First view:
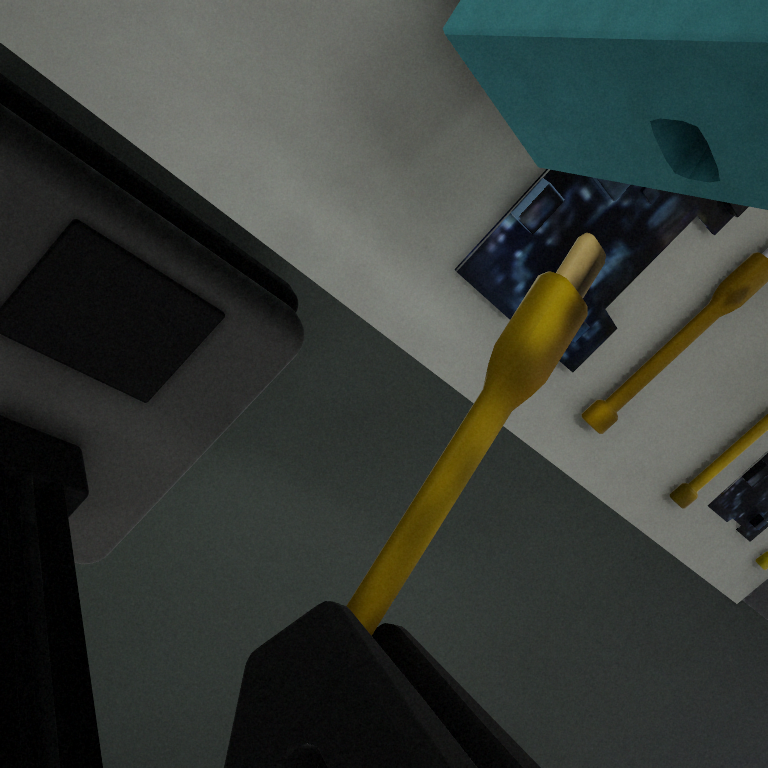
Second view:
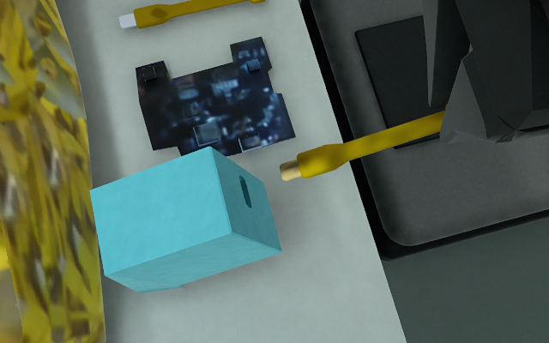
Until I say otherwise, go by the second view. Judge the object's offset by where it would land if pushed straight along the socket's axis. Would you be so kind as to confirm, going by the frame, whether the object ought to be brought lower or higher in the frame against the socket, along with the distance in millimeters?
Lower, 1.9 mm

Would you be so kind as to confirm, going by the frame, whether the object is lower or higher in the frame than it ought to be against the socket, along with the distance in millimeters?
Higher, 1.9 mm

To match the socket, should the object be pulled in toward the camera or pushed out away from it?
Pulled in
